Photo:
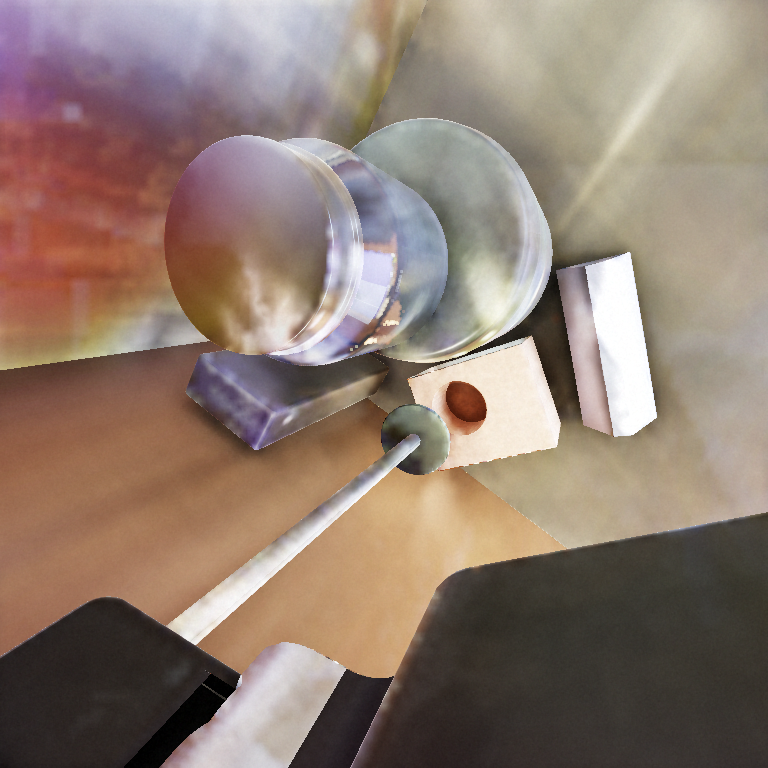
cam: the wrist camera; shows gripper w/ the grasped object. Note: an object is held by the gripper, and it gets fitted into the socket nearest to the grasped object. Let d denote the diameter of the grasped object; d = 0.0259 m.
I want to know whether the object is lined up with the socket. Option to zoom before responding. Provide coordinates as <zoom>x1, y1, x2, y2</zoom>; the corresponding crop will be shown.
<zoom>170, 240, 560, 630</zoom>
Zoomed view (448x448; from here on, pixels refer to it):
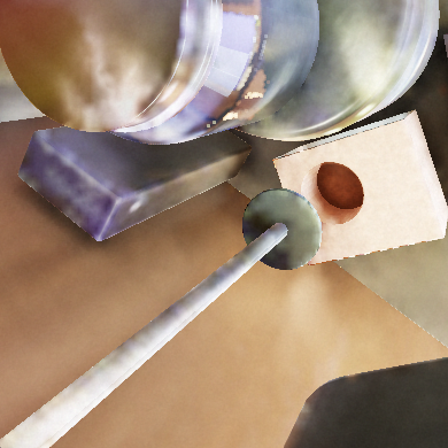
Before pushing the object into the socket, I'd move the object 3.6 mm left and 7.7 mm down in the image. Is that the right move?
Yes. It's already straight, so go ahead.
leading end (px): [282, 228]
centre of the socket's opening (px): [331, 193]
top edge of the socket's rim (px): [332, 162]
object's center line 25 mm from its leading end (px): [251, 254]
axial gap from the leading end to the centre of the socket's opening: 79.1 mm
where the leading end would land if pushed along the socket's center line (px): [340, 177]
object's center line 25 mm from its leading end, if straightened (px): [251, 255]
